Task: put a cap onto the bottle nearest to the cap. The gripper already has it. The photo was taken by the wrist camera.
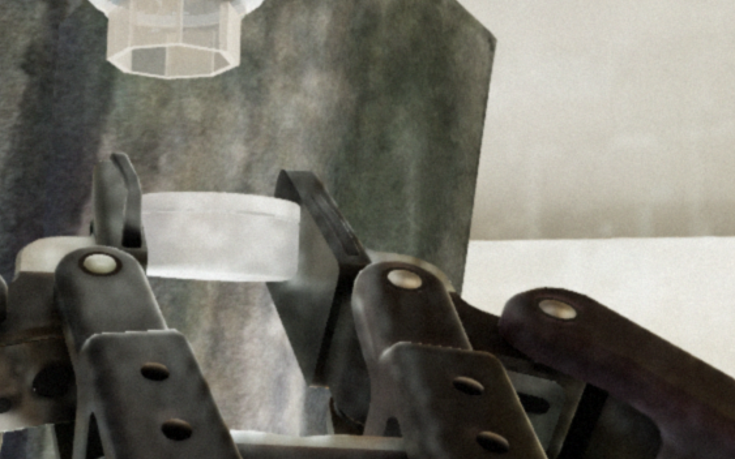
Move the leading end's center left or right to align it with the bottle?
Left

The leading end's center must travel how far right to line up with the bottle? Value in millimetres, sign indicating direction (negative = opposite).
-7.5

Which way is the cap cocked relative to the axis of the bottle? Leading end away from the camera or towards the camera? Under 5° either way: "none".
none

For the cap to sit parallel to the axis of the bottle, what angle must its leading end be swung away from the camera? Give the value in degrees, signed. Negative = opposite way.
0

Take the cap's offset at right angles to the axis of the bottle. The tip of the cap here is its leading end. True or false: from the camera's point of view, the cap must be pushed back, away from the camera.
True

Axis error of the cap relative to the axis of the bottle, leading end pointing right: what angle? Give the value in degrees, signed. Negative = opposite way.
1

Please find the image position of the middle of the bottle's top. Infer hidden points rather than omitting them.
(173, 62)

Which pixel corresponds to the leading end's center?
(212, 203)

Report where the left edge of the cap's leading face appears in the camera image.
(127, 200)

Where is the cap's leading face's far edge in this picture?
(210, 213)

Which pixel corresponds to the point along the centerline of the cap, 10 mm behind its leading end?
(210, 263)

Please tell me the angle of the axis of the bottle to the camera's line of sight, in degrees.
74°

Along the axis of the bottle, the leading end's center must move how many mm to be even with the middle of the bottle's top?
25.7 mm

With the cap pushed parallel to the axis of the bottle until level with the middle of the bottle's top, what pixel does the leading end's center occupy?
(217, 53)
